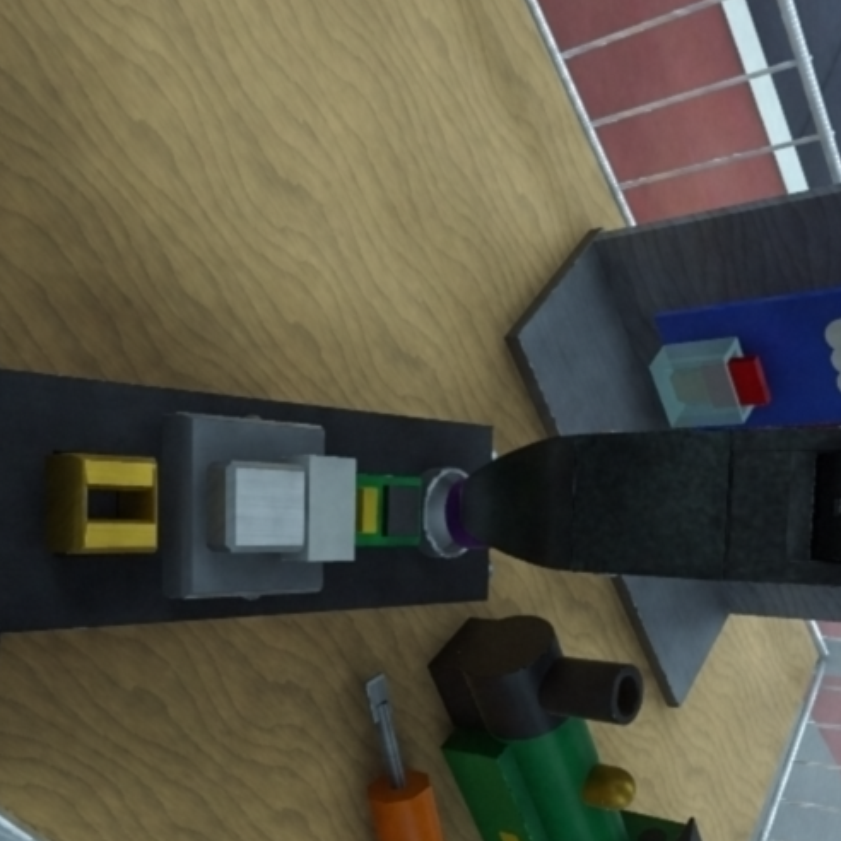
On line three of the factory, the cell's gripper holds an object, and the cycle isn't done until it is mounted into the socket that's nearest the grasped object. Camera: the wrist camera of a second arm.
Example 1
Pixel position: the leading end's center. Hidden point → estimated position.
(465, 513)

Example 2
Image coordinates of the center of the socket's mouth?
(452, 512)

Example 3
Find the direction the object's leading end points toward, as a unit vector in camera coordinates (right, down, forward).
[-0.70, -0.04, 0.71]

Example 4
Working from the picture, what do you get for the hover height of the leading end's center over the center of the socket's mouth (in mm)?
3.8

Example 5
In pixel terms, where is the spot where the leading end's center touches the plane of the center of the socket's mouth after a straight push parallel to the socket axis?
(453, 513)
